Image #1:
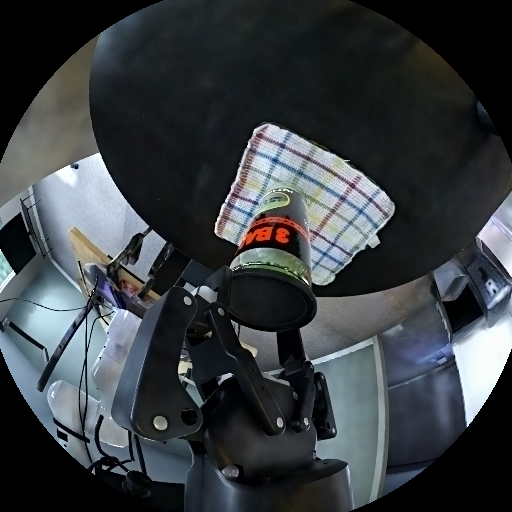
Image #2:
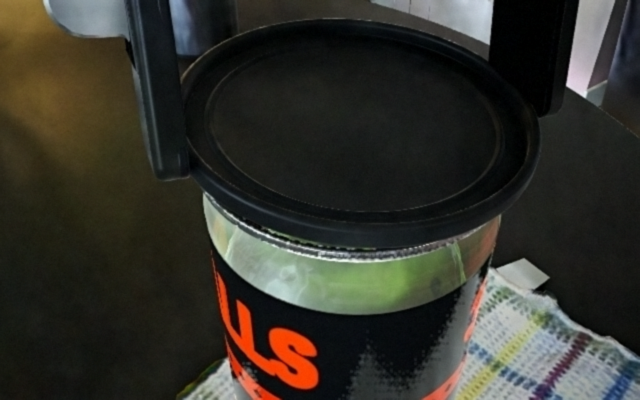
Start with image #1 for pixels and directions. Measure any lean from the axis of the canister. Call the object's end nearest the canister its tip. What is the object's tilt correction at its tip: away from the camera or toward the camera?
The tip needs 3° away from the camera.
